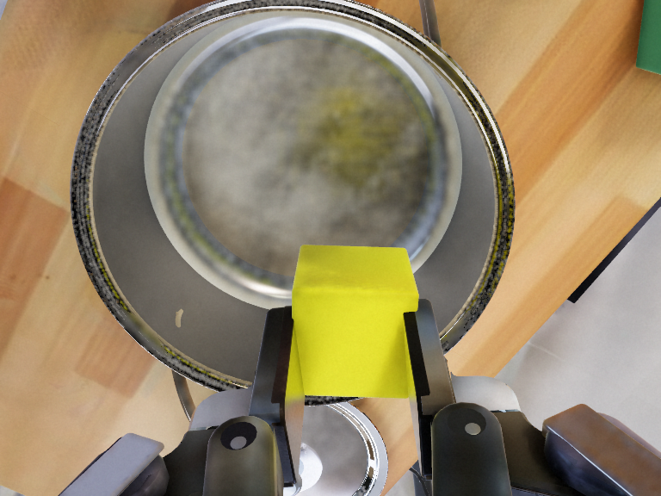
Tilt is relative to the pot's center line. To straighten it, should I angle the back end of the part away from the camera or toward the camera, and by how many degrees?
Away from the camera, 3.0 degrees
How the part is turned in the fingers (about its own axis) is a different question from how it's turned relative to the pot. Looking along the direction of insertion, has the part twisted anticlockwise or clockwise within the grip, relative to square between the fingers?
clockwise
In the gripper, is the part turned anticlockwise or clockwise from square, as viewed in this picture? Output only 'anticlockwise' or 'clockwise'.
clockwise
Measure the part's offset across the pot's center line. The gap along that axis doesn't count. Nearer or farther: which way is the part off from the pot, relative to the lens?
Farther
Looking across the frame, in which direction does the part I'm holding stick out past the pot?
To the right.
